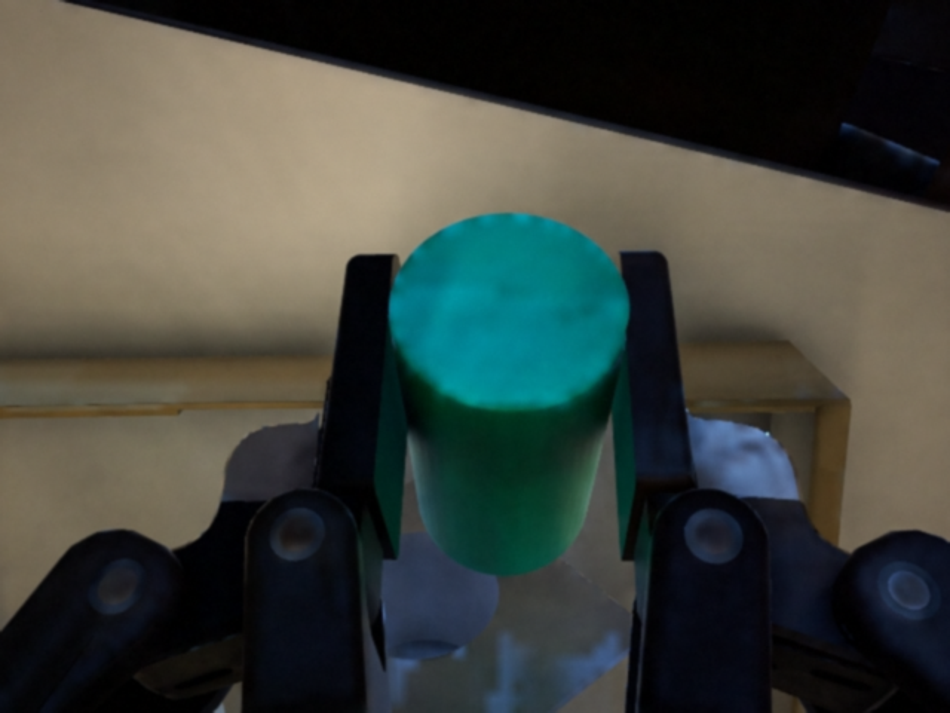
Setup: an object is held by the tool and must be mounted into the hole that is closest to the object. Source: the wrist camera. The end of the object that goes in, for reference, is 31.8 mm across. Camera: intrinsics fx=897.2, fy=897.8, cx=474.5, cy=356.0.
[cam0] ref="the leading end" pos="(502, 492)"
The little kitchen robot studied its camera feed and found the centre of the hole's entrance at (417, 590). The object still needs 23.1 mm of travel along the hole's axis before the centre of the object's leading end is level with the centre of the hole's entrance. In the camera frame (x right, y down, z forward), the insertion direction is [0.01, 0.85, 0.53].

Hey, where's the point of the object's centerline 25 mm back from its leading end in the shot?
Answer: (505, 429)
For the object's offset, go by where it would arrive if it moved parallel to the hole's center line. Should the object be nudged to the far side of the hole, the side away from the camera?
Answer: No
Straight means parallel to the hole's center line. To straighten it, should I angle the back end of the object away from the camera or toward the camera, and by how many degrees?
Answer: Away from the camera, 26 degrees
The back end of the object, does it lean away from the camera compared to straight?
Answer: No
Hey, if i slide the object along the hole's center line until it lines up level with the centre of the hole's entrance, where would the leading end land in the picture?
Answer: (501, 581)
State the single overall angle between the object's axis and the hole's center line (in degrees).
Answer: 26
